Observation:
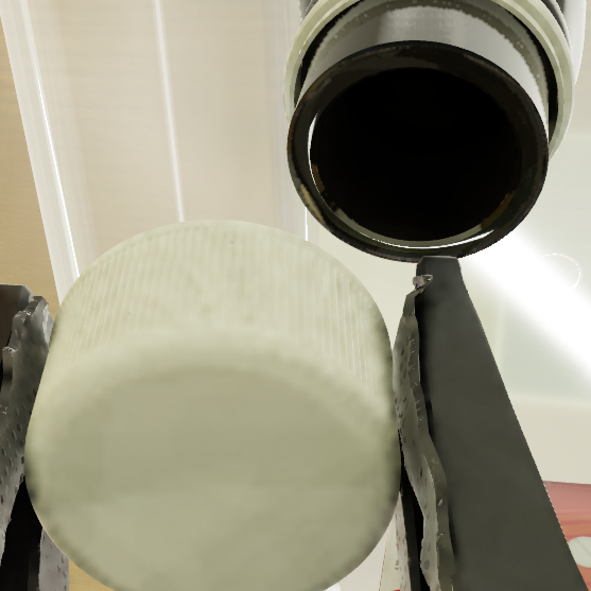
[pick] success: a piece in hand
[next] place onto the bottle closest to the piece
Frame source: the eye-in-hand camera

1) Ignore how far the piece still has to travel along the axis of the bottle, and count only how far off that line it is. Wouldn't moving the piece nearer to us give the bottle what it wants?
Yes

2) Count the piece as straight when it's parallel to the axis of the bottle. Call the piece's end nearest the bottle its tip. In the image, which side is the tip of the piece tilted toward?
Left

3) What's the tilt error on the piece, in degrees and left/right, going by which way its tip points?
9.1° left

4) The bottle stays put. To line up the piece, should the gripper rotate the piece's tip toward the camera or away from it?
Rotate the tip 7.5° toward the camera.

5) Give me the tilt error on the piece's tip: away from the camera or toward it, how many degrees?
Away from the camera, 7.5°

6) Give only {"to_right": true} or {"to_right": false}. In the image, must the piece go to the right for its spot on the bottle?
{"to_right": true}

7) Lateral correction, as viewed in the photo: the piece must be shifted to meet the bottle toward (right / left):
Right

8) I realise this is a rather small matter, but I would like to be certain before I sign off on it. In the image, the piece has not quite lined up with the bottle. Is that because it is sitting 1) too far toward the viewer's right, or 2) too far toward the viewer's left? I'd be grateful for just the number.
2
